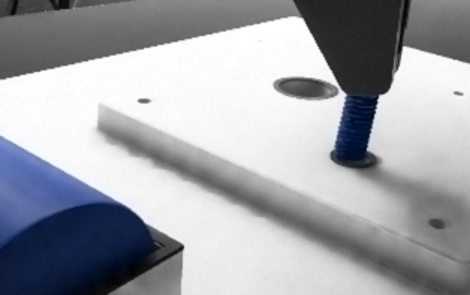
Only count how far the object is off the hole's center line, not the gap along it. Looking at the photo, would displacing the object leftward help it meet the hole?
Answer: No

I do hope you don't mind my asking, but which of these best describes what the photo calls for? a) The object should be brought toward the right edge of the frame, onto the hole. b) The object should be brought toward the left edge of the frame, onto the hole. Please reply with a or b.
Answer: a

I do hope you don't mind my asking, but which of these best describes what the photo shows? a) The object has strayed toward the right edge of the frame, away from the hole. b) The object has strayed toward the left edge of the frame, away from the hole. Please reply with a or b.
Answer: b

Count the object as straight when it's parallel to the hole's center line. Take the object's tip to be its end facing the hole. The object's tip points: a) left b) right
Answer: a

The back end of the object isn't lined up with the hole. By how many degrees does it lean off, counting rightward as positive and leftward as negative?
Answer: +5°
